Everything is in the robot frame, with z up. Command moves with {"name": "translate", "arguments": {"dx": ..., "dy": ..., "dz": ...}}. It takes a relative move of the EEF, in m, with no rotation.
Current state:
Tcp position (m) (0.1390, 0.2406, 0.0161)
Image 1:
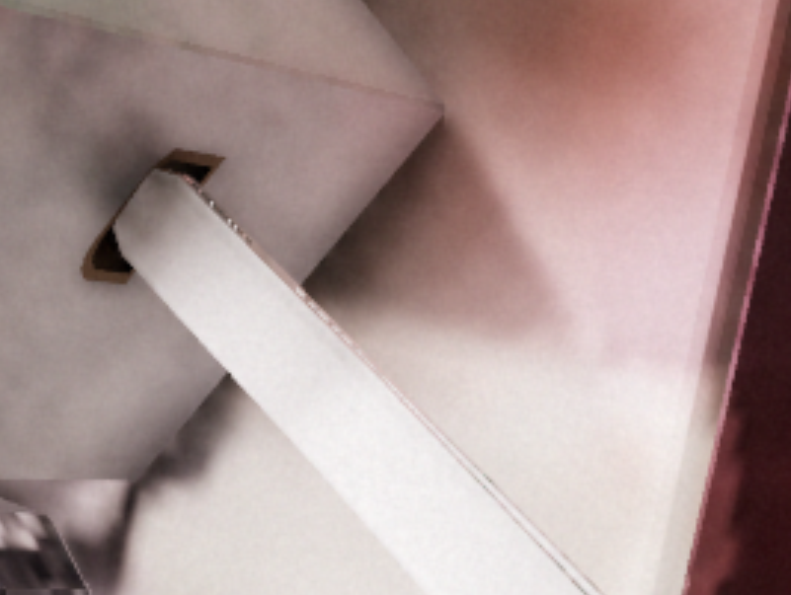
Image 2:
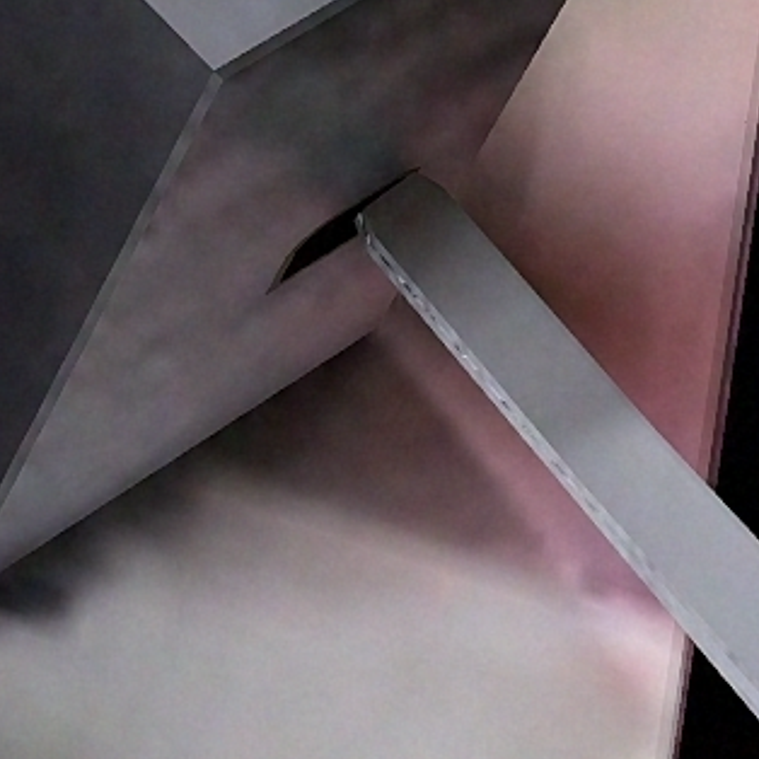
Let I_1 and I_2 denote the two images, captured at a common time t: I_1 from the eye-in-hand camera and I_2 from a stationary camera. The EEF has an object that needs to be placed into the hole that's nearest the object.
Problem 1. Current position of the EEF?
(0.1390, 0.2406, 0.0161)
